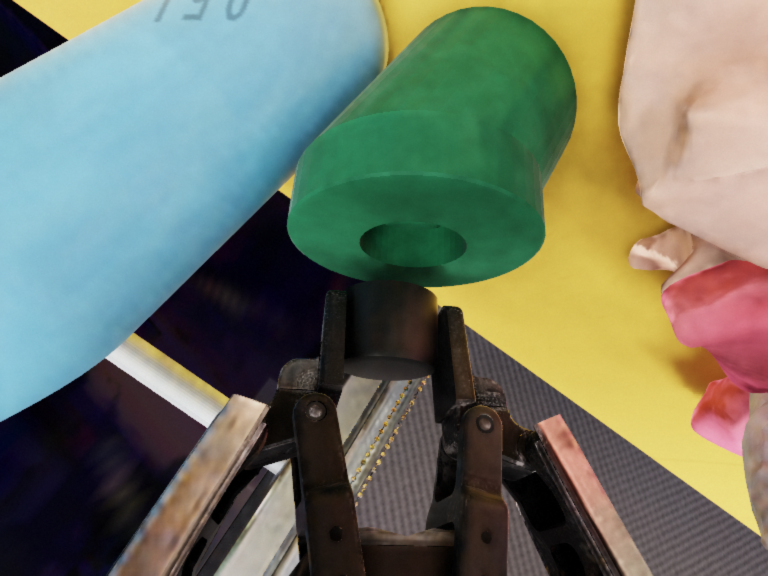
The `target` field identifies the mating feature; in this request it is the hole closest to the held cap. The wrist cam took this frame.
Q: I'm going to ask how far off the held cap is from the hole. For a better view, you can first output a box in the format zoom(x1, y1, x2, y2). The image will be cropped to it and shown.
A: zoom(300, 180, 530, 410)
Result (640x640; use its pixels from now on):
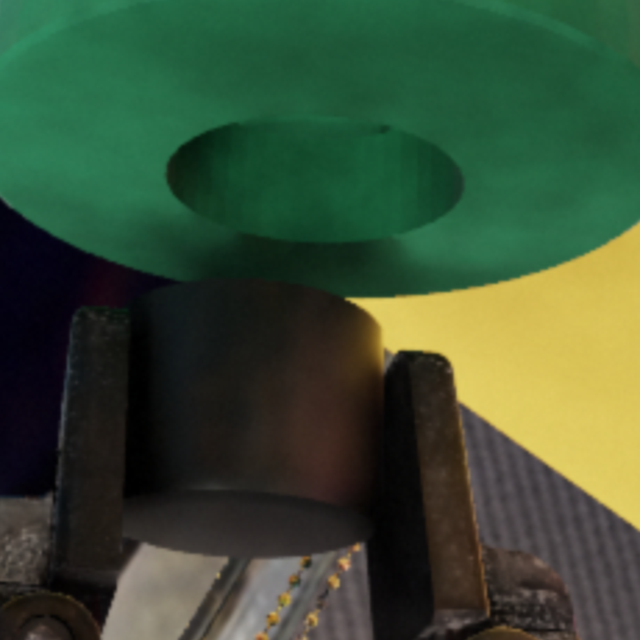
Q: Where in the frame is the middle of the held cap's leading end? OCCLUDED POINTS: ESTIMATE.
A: [247, 335]
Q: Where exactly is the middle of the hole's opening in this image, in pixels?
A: [313, 186]
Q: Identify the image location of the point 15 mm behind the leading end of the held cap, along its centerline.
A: [242, 439]
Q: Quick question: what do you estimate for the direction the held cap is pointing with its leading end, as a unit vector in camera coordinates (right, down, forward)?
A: [0.05, -0.91, 0.41]
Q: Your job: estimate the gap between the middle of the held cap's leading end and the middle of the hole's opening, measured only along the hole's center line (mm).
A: 15.6
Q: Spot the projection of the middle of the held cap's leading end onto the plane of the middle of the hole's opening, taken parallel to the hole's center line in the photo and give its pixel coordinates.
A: [254, 232]
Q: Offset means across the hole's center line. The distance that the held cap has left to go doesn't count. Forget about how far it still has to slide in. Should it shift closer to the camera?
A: Yes
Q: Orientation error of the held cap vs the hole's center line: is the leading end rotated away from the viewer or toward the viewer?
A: away
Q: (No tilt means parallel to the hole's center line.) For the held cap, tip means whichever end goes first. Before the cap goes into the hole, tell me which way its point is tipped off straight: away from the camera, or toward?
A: Away
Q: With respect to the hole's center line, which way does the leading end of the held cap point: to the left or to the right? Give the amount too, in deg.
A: 1.3° left
